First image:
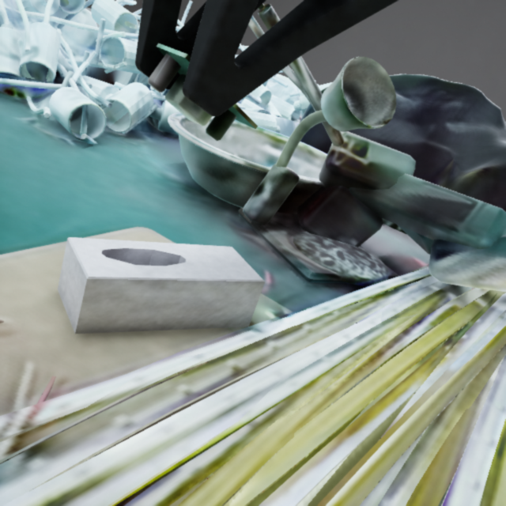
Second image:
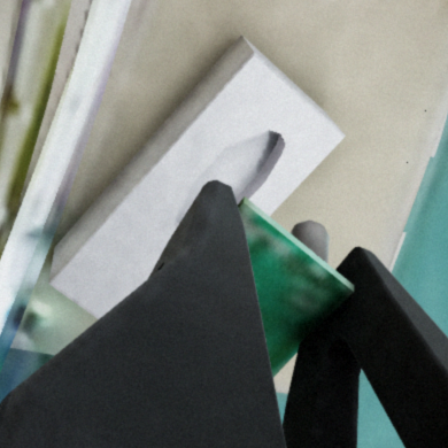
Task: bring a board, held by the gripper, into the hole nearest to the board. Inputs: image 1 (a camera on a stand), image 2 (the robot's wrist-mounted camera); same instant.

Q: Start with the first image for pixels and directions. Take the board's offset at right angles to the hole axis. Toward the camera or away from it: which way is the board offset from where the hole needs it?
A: Toward

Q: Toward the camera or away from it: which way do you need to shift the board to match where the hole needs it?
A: Away

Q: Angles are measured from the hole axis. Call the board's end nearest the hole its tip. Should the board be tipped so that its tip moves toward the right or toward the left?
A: Its tip should move toward the right.

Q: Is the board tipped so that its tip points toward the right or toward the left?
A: Its tip points toward the left.

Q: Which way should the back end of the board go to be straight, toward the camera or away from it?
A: Toward the camera, by 20°.

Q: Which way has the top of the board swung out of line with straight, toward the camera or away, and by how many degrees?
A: Away from the camera, 20°
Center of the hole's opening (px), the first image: (145, 257)
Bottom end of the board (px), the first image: (184, 114)
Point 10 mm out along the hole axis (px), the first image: (152, 231)
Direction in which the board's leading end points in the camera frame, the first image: [-0.55, 0.83, -0.02]
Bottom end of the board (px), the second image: (248, 260)
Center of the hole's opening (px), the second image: (227, 183)
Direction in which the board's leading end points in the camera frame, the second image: [0.08, -0.76, 0.65]
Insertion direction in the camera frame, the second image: [-0.11, -0.41, 0.91]
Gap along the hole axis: 52.9 mm
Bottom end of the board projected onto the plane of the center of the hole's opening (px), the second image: (215, 159)
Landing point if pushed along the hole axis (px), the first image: (145, 264)
